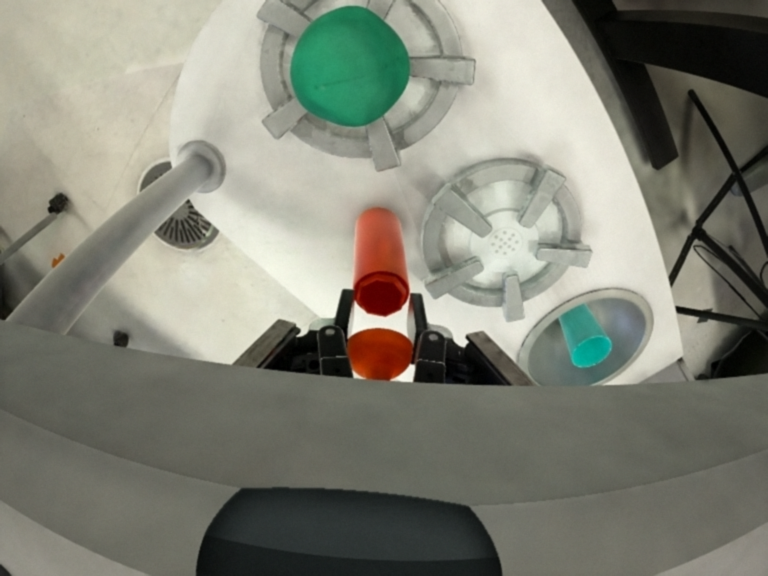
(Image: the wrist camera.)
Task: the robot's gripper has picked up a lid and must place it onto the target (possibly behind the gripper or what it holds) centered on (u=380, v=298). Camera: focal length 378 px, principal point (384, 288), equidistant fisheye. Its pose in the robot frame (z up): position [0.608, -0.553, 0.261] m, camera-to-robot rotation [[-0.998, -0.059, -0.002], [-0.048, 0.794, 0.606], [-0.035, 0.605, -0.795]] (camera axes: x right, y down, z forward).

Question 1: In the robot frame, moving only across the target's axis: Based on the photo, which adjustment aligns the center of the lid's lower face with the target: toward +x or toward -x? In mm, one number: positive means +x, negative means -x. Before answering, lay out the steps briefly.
Move to the right ≈ -0.7 mm, along [-1.00, 0.00, 0.00]
Move further from the camera ≈ -0.1 mm, along [0.00, 1.00, 0.00]
x: -0.7 × -1.0 + -0.1 × 0.0 = 0.7 mm
=> 0.7

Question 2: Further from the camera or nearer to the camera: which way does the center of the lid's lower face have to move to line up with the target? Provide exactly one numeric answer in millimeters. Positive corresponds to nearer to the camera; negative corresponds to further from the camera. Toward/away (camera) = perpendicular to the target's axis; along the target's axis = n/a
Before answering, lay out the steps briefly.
Leading end at (379, 350), target at (380, 298)
Gap along the axis ≈ 41.9 mm
Pushed straight on, it lands at (382, 298)
Its miss has a component of 0.1 px further from the camera
Scale that way ≈ 1.32 px/mm
Offset = 0.1 / 1.32 = 0.1 mm
=> 0.1

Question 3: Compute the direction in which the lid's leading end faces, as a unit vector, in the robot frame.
[0.01, -0.07, -1.00]

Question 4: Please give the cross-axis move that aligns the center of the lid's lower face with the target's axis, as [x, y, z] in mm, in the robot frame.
[0.7, -0.1, 0.0]
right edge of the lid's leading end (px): (413, 352)
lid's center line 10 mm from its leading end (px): (378, 366)
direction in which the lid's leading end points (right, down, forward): [0.03, -0.66, 0.75]
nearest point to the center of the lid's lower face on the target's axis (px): (377, 350)
